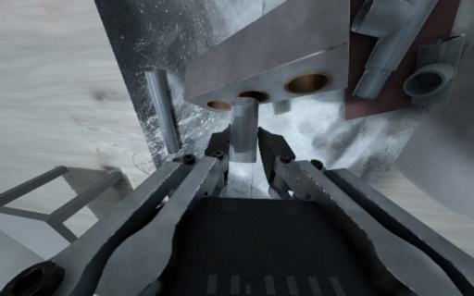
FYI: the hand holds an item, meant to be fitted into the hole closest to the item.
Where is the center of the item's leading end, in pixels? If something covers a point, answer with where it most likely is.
(245, 102)

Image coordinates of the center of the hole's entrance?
(252, 97)

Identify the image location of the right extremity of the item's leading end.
(259, 102)

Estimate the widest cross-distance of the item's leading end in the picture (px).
28 px

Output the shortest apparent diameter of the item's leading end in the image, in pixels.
9 px

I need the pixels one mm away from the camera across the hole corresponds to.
0.4

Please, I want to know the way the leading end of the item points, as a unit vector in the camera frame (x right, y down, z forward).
[0.04, -1.00, 0.00]

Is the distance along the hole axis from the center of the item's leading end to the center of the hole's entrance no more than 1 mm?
no

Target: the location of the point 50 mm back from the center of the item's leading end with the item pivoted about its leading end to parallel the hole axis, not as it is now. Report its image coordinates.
(241, 157)

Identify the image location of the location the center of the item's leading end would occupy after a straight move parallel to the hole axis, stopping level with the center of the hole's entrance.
(245, 92)

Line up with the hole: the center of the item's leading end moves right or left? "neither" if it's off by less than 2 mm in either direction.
right

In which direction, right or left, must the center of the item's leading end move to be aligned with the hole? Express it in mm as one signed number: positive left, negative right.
-7

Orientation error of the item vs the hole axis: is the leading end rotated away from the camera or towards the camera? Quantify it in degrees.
towards, 3°

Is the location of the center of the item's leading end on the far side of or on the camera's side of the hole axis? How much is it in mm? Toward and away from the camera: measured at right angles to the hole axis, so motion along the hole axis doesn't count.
Unclear from this view: somewhere between 16 mm to the camera's side and 6 mm to the camera's side. I'd look again from closer, or from another side.

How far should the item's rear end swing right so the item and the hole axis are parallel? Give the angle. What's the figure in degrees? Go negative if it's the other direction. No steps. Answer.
-1
